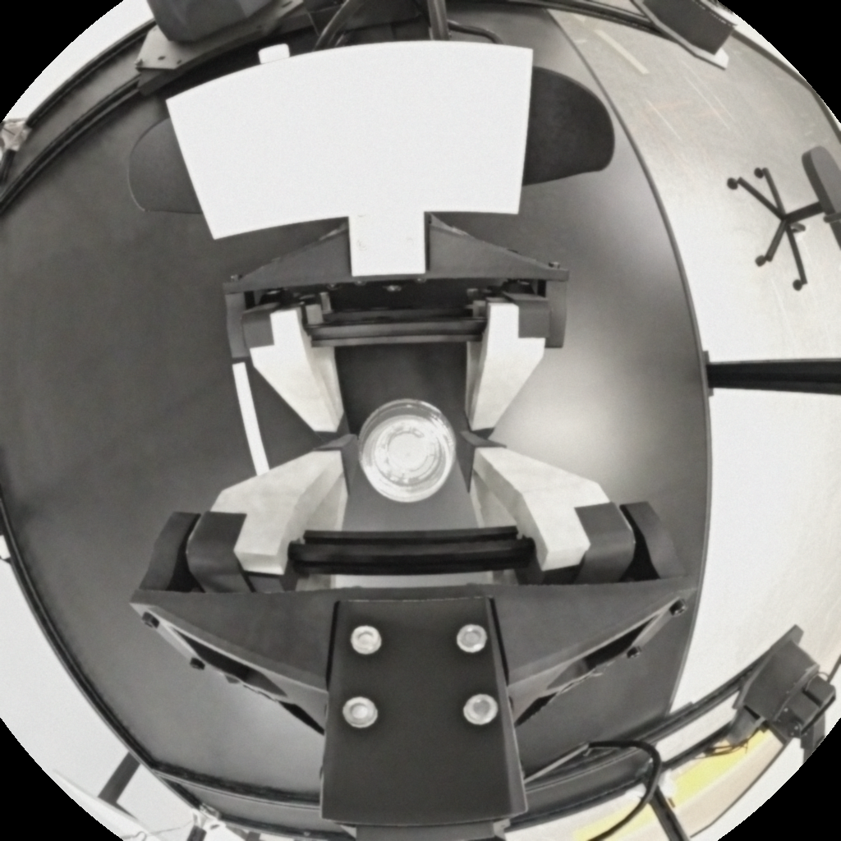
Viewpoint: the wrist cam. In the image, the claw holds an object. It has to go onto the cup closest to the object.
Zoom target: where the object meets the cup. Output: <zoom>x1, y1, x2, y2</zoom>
<zoom>290, 330, 520, 560</zoom>
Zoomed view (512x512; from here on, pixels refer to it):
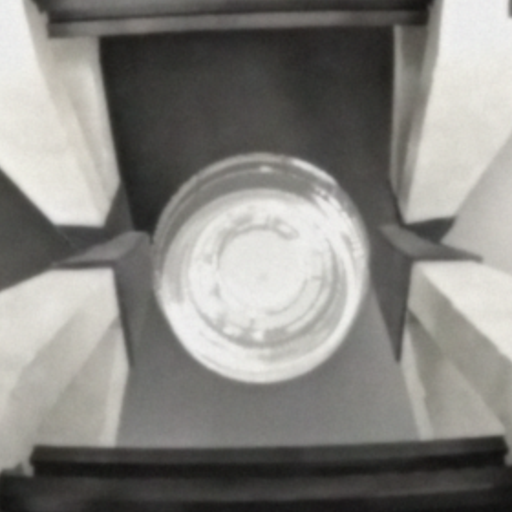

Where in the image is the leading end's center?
(261, 266)

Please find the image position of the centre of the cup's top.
(260, 289)

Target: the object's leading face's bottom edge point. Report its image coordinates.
(261, 371)

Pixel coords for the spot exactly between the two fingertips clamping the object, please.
(261, 270)

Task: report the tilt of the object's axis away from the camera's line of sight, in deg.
14 deg

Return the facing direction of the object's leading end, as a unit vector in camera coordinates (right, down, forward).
[-0.04, -0.17, 0.99]

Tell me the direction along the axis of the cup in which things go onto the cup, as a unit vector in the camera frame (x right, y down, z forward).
[-0.02, -0.10, 1.00]

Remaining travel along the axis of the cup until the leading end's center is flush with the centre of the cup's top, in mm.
Hard to tell when looking along the axis: roughly 0 to 11 mm. A side view would settle it.

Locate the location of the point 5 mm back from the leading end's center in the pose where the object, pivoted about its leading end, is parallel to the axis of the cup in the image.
(260, 270)

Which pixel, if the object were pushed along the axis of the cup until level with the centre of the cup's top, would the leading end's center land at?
(261, 262)

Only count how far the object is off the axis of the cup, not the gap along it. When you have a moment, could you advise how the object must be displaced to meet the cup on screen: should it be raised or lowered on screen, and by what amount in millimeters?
Lowered, 5.9 mm

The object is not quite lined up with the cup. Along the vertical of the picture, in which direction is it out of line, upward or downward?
Upward

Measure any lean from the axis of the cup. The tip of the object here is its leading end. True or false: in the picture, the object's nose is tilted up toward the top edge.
True

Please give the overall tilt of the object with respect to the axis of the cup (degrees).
4 deg
